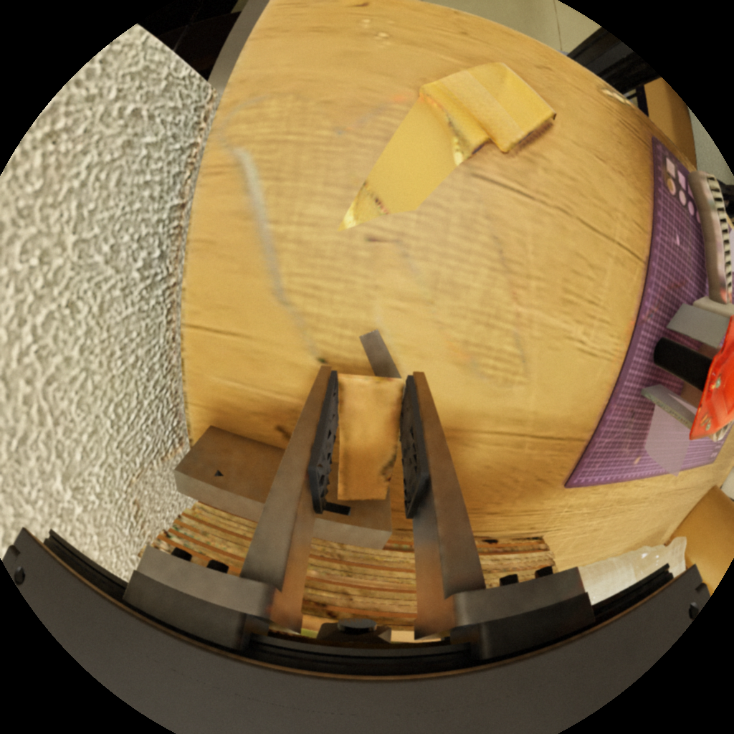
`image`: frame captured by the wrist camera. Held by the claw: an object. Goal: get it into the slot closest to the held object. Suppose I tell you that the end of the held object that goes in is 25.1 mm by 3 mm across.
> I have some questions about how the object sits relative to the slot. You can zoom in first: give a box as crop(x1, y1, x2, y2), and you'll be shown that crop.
crop(240, 330, 470, 560)
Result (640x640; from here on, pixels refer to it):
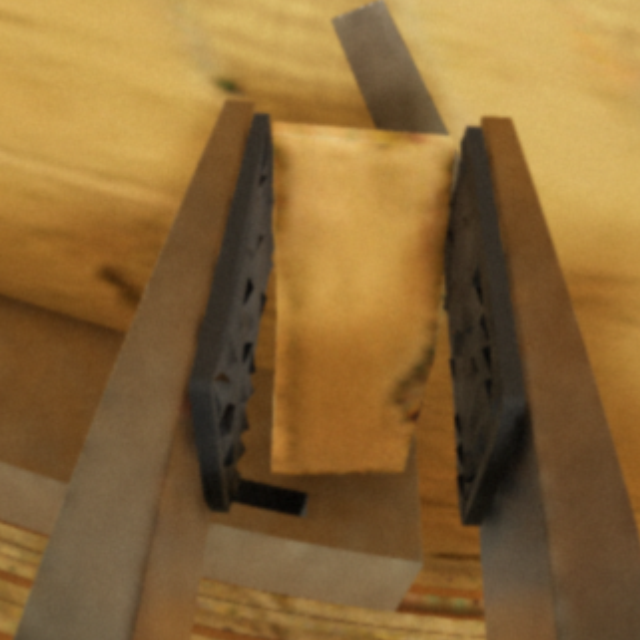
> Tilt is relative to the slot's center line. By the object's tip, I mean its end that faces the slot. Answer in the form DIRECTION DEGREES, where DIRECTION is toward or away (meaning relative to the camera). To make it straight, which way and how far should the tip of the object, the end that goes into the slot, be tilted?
toward 11
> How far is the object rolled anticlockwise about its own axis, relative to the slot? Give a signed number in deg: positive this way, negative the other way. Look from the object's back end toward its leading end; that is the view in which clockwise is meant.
7
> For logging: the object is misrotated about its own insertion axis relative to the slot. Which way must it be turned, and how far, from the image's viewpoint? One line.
clockwise 7 degrees
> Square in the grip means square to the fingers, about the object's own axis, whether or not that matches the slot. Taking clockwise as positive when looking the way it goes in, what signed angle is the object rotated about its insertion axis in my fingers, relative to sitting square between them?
-7°
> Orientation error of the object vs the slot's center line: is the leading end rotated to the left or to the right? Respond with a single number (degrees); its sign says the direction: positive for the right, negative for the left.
10
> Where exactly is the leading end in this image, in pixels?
(337, 469)
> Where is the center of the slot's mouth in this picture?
(236, 489)
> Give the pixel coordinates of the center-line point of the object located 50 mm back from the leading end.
(357, 279)
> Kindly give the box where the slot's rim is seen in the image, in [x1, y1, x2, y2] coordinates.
[161, 460, 308, 517]
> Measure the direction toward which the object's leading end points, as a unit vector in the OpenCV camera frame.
[-0.07, 0.86, 0.50]
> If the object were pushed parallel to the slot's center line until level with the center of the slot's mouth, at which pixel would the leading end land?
(321, 508)
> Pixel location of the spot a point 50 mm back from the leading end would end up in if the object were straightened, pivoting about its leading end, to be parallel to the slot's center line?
(421, 256)
